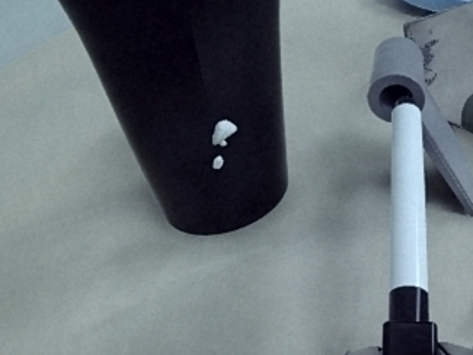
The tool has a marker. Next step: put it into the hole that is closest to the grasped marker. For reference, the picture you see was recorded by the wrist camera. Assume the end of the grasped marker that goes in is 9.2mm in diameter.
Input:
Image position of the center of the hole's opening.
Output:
(396, 99)
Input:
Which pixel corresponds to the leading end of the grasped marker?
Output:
(406, 104)
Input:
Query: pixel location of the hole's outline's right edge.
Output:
(413, 100)
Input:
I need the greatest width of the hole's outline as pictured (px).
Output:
35
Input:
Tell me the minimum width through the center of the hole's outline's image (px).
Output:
30
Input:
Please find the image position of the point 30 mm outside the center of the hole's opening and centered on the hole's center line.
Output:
(394, 145)
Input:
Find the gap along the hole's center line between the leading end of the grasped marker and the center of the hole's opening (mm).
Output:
7.5
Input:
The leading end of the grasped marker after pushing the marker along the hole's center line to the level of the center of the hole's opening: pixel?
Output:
(406, 94)
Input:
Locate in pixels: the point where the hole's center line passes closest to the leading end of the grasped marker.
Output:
(395, 109)
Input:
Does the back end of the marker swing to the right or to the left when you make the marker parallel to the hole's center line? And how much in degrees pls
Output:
1° left
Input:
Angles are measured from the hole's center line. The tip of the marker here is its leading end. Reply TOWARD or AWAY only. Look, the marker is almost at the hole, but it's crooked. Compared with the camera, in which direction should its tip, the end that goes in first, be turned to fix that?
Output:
AWAY
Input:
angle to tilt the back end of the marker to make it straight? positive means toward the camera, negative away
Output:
+11°
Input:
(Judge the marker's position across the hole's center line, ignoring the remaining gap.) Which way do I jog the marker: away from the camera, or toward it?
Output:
away
